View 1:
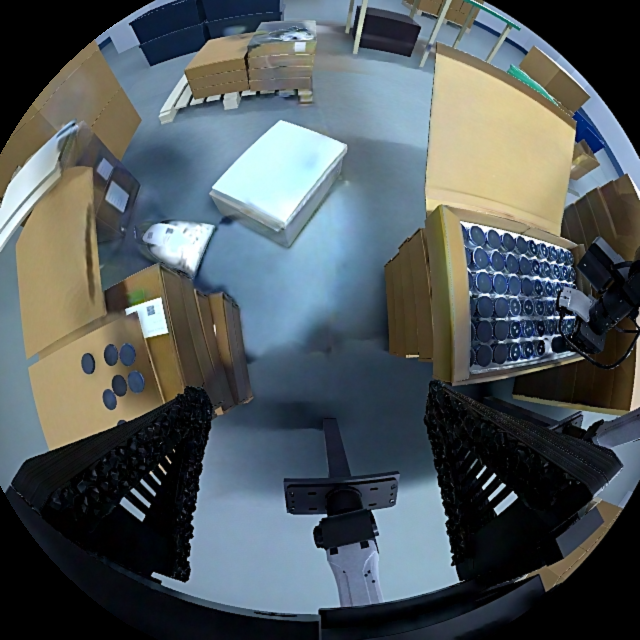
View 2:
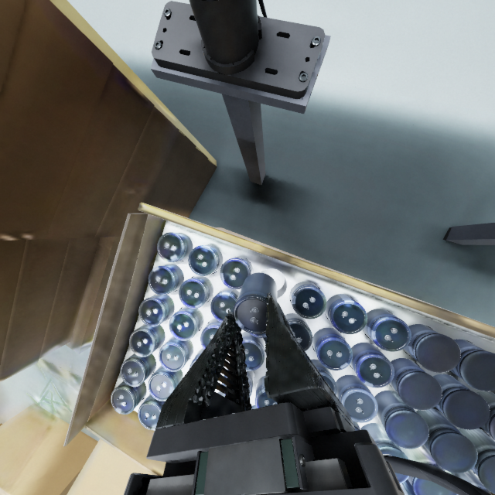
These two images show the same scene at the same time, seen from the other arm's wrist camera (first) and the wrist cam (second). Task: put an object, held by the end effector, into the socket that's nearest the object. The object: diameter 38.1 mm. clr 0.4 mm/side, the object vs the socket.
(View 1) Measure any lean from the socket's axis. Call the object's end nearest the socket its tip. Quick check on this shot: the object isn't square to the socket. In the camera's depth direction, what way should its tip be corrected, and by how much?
Toward the camera, 4°

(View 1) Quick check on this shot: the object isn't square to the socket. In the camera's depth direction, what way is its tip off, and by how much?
Away from the camera, 4°

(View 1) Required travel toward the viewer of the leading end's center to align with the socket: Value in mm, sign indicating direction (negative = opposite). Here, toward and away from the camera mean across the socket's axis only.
12.4

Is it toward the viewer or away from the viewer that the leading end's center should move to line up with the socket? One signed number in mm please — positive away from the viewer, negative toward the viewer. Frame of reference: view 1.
-12.4

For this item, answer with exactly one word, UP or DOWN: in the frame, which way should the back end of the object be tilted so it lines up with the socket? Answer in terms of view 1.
DOWN
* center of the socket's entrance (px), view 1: x=545, y=346
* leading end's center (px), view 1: x=556, y=345
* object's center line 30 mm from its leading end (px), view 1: x=566, y=342
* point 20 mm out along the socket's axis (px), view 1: x=551, y=346
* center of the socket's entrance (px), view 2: x=271, y=283
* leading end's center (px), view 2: x=259, y=287
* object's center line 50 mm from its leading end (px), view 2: x=254, y=316
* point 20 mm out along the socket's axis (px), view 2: x=271, y=288

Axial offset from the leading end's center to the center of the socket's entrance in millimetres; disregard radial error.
Hard to tell from this far: about 7 to 73 mm. A closer look would help.
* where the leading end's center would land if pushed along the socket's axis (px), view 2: x=261, y=282
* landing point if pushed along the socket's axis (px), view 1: x=548, y=344

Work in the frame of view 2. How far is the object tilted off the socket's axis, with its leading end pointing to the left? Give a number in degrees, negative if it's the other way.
-2

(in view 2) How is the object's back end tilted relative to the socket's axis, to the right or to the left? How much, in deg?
left, 2 deg
